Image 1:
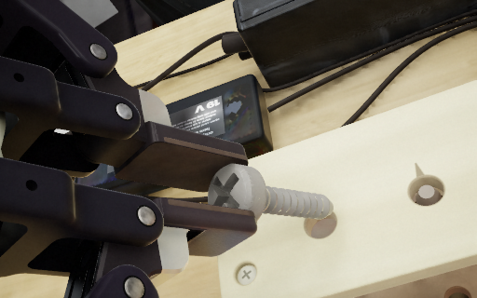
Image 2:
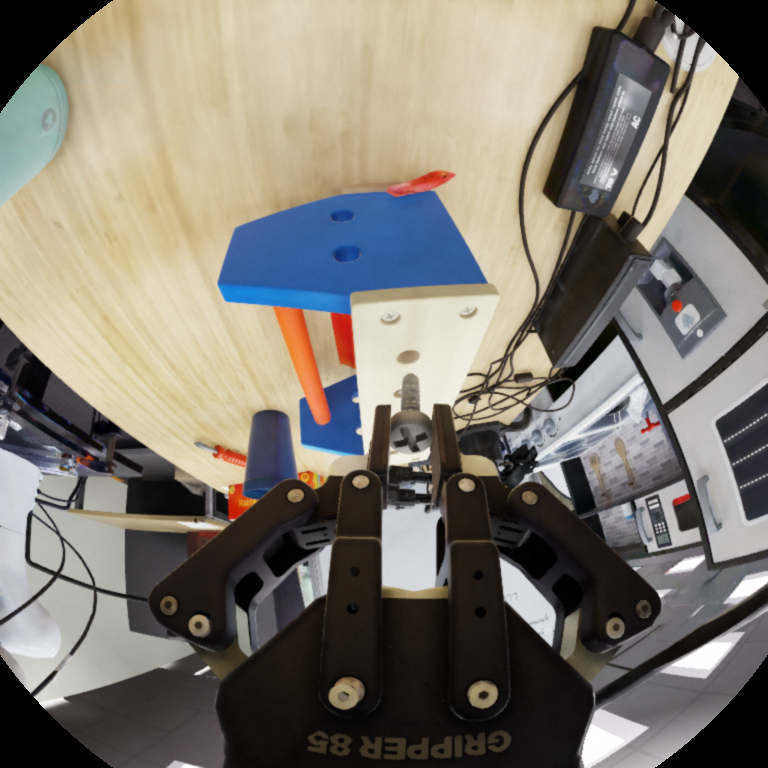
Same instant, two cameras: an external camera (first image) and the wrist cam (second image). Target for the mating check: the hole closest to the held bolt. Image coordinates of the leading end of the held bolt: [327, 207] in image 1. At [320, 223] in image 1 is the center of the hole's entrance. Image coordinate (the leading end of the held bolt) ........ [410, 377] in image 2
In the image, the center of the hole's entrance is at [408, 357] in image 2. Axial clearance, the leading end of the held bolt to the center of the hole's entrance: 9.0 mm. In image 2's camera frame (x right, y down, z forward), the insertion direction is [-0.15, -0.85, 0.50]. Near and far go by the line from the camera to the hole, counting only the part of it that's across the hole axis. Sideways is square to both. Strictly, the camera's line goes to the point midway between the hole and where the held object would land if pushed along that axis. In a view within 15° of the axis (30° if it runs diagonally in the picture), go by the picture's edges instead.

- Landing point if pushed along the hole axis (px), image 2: [407, 363]
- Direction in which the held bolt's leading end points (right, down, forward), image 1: [0.73, 0.15, 0.67]
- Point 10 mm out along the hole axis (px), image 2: [412, 373]
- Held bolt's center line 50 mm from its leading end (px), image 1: [225, 194]
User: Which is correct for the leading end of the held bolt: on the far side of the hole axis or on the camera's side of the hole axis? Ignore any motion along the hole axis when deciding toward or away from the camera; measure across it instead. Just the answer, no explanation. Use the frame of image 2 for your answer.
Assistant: Far side
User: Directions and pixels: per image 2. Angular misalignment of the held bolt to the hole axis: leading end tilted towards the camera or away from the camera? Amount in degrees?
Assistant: Away, 29.6°
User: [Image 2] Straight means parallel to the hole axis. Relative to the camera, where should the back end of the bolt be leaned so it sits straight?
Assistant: Away from the camera
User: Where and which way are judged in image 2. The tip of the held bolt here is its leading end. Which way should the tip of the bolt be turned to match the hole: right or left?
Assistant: Left
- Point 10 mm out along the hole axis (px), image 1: [312, 210]
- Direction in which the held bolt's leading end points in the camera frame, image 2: [0.07, -0.53, 0.84]
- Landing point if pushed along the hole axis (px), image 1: [333, 218]
